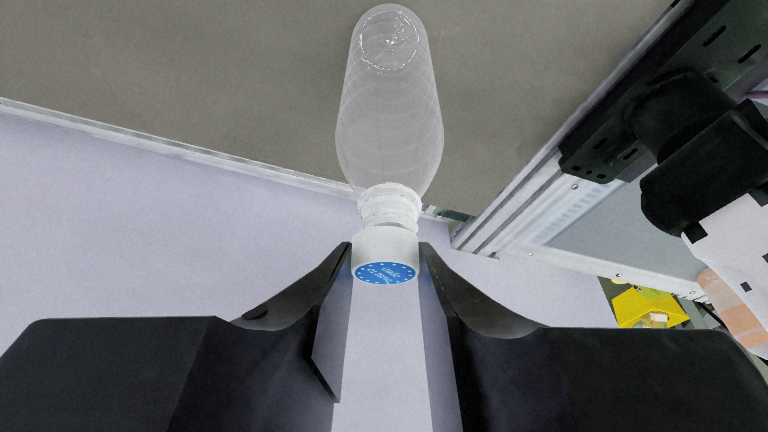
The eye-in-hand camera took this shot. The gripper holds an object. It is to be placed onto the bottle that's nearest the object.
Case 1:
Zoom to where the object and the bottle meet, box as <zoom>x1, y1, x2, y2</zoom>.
<zoom>320, 160, 450, 290</zoom>
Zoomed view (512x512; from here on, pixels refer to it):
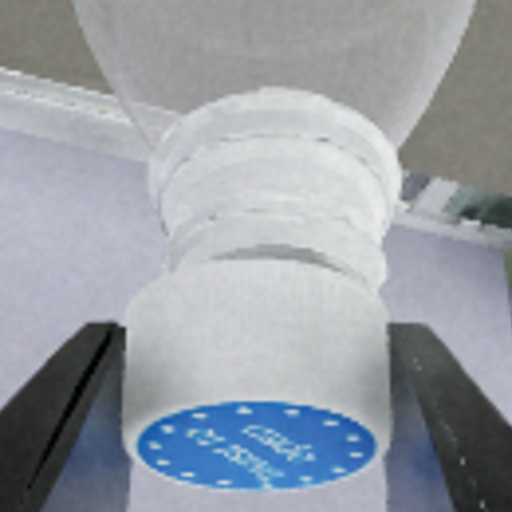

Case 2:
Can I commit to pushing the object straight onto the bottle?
Not yet. Tilt the object's back end 8° towards the camera, pivoting on its leading end. Move the object 2 mm right and 3 mm away from the camera. Then push it straight on.

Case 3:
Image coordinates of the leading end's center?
[256, 323]

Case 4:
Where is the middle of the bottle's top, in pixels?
[274, 311]

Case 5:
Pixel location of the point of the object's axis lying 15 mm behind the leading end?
[256, 445]

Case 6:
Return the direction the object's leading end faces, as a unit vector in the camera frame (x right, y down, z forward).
[0.01, -0.85, 0.52]

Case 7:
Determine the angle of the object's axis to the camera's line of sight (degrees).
63°

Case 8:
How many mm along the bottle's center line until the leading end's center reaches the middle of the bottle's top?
4 mm

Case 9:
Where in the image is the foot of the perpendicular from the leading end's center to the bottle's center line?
[274, 336]

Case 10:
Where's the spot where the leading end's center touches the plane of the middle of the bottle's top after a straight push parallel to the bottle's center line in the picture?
[257, 297]
